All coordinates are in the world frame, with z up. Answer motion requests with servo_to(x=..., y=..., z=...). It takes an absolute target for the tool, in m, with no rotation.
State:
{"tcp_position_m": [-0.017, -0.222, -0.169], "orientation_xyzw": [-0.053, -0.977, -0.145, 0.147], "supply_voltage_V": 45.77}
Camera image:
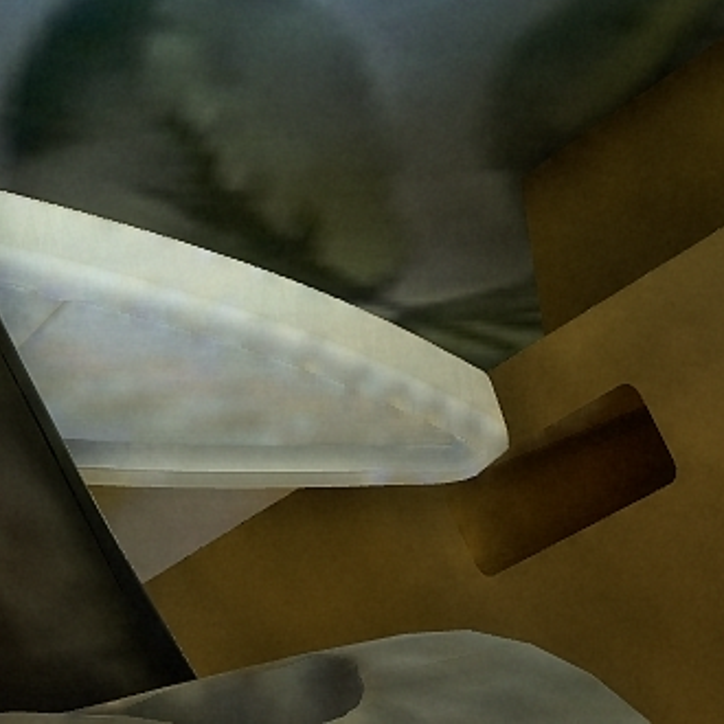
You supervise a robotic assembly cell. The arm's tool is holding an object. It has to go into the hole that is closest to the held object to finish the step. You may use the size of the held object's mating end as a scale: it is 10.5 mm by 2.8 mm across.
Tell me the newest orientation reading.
[-0.053, -0.977, -0.145, 0.147]
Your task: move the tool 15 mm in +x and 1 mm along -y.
servo_to(x=-0.002, y=-0.223, z=-0.169)
